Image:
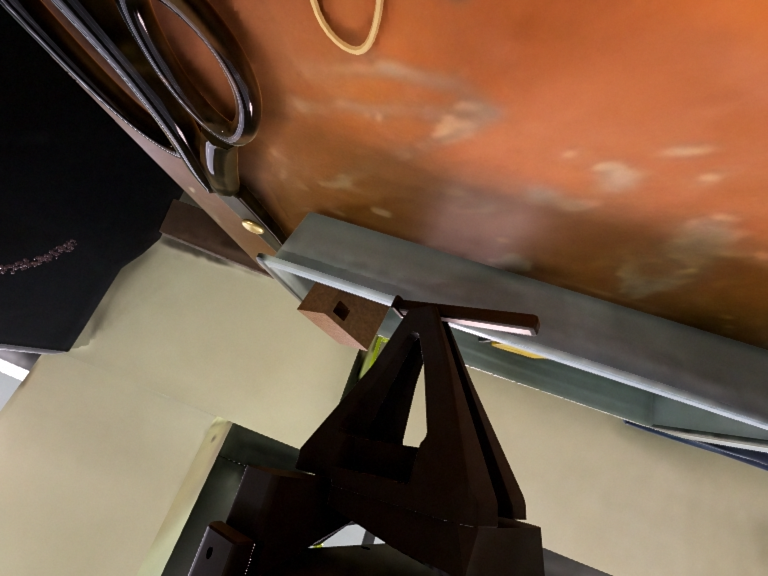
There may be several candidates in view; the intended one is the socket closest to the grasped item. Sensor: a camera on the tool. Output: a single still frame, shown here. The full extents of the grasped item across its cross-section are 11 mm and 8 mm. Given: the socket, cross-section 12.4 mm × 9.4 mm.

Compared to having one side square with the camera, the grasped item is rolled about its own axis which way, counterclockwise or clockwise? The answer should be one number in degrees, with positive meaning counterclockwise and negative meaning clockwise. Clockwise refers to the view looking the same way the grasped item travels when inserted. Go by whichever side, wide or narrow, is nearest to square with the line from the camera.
-29
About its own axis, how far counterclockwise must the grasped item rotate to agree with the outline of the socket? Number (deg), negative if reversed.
-1
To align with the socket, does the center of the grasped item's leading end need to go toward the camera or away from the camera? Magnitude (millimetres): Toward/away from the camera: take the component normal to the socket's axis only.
7 mm away
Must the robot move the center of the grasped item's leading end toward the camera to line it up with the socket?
No
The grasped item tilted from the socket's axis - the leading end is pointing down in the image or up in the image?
Up
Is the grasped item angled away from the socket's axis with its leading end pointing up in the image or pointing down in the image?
Up
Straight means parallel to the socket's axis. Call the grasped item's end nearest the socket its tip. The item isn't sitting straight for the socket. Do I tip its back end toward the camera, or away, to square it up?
Away
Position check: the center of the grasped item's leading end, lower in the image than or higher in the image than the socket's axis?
Higher
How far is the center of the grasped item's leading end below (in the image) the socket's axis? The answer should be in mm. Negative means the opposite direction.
-6
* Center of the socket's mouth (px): (341, 310)
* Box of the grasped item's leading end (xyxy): [388, 294, 406, 318]
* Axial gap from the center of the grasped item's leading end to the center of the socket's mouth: 55 mm
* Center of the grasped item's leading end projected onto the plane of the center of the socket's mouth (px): (334, 300)
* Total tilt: 3°
